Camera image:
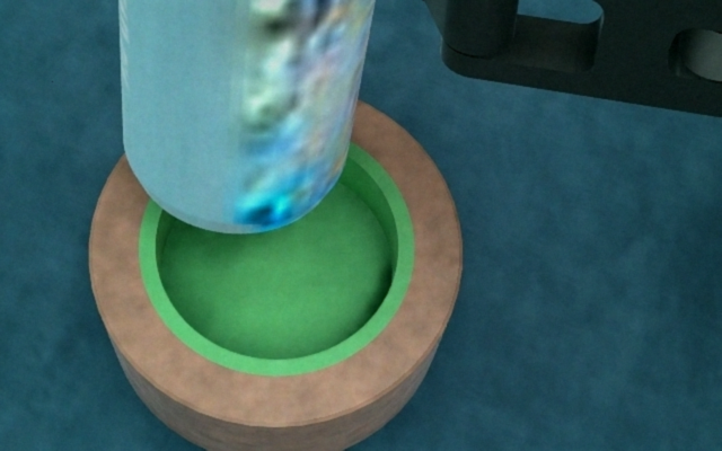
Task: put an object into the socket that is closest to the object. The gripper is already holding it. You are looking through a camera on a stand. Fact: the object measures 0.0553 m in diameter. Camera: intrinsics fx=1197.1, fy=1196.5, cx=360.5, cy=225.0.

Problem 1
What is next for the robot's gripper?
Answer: Swing the object's top 5 deg to the left and 15 deg toward the viewer, pivoting on its bottom. Move the object 10 mm to the right and 21 mm toward the viewer. Then slide it straight in.

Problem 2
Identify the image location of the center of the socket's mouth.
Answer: [277, 243]

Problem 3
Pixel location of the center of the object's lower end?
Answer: [235, 156]

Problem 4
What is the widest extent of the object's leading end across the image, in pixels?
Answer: 205 px

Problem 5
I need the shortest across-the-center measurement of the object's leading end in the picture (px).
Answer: 151 px

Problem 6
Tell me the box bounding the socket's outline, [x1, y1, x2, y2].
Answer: [155, 135, 398, 359]

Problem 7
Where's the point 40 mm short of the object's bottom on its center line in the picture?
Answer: [244, 38]

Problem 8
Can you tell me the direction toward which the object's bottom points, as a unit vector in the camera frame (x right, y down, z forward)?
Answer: [-0.13, 0.62, 0.77]

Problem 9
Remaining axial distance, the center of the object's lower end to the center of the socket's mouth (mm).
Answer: 8 mm

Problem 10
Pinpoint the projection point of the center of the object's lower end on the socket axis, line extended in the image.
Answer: [277, 230]

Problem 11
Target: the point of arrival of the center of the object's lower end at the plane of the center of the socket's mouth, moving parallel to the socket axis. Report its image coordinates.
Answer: [236, 170]
